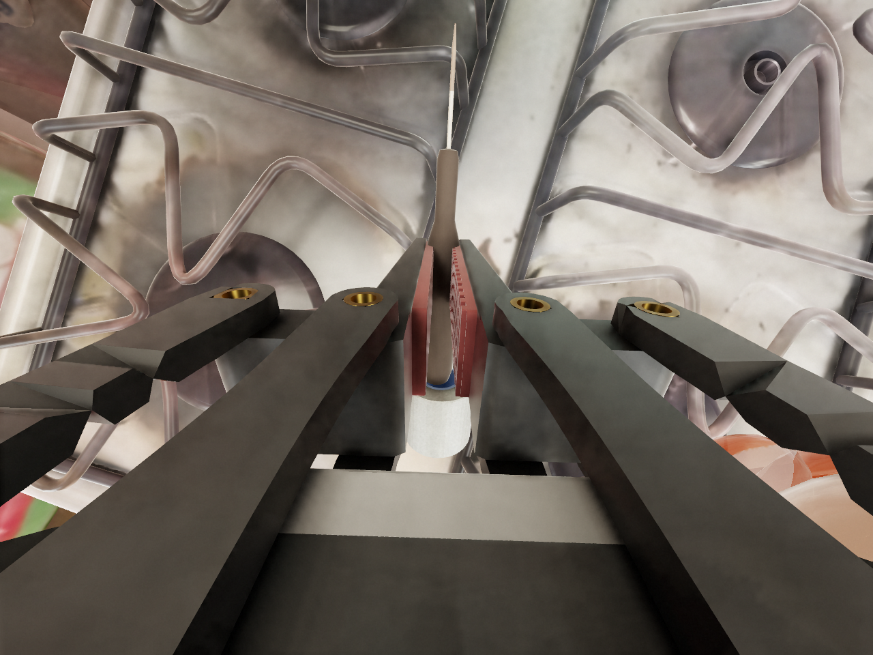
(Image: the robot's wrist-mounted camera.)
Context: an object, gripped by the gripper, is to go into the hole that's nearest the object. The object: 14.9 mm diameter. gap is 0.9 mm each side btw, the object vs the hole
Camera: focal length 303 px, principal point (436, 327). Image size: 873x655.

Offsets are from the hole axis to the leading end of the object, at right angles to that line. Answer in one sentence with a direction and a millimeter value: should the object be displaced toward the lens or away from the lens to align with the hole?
It should be displaced 2 mm away from the lens.
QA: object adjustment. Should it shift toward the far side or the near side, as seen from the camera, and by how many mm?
Far side, 2 mm
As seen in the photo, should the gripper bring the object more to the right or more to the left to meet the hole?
It should bring it more to the right.
